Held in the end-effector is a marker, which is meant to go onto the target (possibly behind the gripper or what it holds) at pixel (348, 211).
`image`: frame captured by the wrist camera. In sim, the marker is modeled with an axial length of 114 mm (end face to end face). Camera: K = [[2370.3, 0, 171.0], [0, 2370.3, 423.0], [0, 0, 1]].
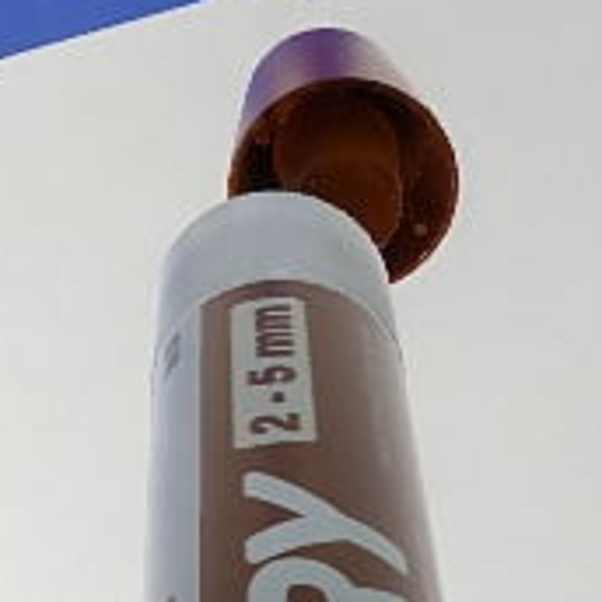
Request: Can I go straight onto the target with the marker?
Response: No. Move the marker 7.0 mm right and 0.9 mm towards the camera. Then push it straight on.
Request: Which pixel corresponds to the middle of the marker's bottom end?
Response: (272, 299)
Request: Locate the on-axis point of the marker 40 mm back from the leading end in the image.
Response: (289, 555)
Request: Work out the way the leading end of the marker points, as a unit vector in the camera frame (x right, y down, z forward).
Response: [0.01, -0.44, 0.90]
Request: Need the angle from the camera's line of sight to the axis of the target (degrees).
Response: 21 degrees
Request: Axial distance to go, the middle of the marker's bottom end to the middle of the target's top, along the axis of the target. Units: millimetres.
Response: 13.2 mm
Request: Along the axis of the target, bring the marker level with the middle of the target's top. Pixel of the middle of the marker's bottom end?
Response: (264, 237)
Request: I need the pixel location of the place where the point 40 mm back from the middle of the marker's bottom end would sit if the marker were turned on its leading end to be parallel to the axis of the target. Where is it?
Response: (304, 548)
